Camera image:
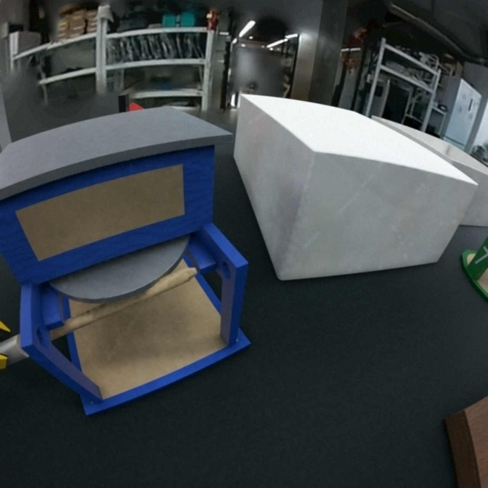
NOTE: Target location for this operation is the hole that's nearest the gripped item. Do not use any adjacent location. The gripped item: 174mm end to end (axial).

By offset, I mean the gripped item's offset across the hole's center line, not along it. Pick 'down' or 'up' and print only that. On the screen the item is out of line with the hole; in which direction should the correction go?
down

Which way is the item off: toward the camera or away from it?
Away from the camera, 3.2 mm.

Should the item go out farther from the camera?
No

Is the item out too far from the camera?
Yes

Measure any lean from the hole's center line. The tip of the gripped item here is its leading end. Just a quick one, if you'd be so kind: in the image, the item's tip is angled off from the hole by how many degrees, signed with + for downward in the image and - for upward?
-2.6°

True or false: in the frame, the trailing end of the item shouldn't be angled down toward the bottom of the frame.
True

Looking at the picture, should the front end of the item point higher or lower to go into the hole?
lower

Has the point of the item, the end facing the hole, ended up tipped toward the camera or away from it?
Toward the camera

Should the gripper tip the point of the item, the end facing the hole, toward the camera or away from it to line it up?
Away from it

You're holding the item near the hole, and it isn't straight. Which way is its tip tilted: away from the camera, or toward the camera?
toward
